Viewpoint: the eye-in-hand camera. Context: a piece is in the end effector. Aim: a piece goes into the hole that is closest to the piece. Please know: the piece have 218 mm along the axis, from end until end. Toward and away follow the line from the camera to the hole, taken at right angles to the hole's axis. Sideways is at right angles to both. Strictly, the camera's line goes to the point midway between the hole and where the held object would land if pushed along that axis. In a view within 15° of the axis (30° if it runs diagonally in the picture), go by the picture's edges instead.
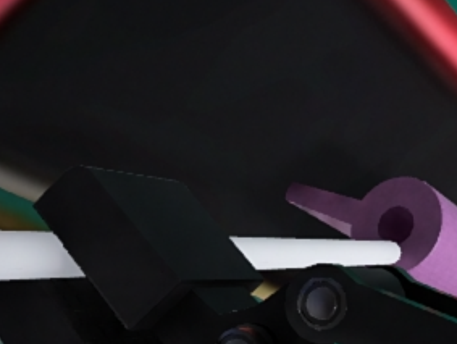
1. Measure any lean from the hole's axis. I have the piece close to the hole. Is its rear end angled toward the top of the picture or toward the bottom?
Bottom

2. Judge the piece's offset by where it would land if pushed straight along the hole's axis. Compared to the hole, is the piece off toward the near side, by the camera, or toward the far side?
Toward the near side, 4 mm.

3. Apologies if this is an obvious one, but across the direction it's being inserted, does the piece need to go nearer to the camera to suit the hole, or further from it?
further

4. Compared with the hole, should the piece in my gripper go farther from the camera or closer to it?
It should go farther from the camera.

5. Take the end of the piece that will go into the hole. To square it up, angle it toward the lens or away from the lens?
Toward the lens

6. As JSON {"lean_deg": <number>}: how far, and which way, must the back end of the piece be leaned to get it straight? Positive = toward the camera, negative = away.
{"lean_deg": -18}

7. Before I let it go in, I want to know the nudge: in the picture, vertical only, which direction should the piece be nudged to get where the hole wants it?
Up

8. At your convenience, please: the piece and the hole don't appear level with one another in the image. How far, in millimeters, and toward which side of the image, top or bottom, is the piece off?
Toward the bottom, 5 mm
